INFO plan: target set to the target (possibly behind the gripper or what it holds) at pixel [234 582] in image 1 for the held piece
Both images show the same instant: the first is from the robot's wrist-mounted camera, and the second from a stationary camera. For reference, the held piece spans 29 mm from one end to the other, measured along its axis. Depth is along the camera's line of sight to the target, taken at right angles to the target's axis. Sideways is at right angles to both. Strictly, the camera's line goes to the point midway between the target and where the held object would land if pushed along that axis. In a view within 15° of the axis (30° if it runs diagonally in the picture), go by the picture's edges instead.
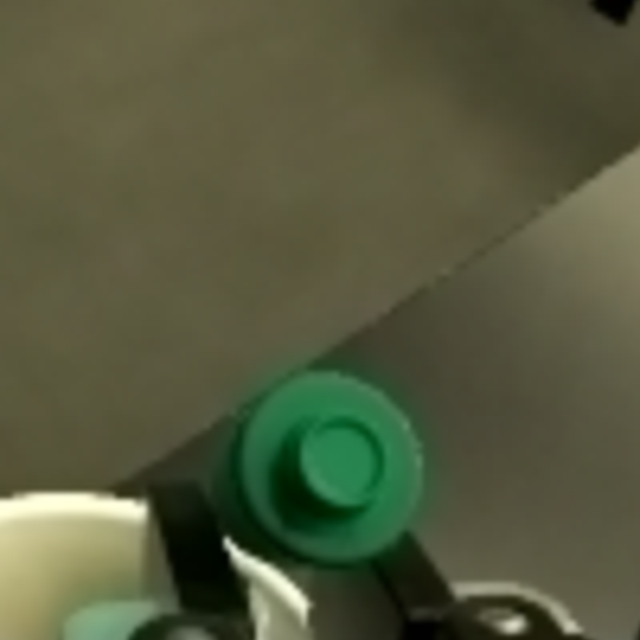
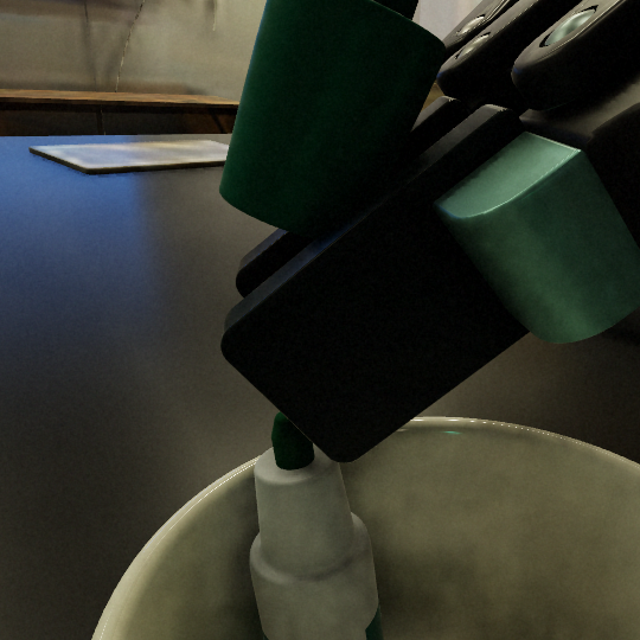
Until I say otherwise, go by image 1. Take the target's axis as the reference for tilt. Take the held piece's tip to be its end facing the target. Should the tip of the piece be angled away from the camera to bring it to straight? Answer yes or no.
no
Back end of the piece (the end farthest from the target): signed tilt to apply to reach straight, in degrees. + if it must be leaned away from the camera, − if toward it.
17°
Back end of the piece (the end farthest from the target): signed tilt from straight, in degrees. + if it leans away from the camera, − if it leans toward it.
-17°
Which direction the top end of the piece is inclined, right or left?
It is inclined to the right.
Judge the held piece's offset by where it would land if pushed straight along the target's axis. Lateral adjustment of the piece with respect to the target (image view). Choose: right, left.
Left
